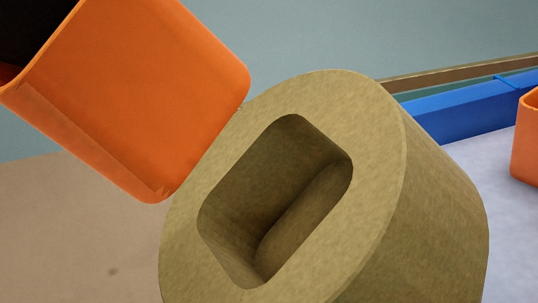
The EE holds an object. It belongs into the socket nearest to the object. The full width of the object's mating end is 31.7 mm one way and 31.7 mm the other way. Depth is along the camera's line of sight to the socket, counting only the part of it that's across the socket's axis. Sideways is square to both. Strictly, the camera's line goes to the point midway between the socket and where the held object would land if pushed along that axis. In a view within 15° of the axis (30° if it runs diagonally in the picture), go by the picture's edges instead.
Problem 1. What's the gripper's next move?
Roll the object 11 degrees clockwise, as seen from its back end. Then slide it straight in.

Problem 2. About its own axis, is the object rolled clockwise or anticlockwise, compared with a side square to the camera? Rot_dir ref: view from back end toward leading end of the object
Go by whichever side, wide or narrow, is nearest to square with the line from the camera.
anticlockwise
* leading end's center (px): (176, 125)
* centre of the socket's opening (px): (269, 195)
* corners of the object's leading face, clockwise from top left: (188, 49), (266, 75), (162, 217), (97, 168)
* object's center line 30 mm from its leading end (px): (58, 27)
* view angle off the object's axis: 61 degrees
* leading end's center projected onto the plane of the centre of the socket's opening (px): (270, 197)
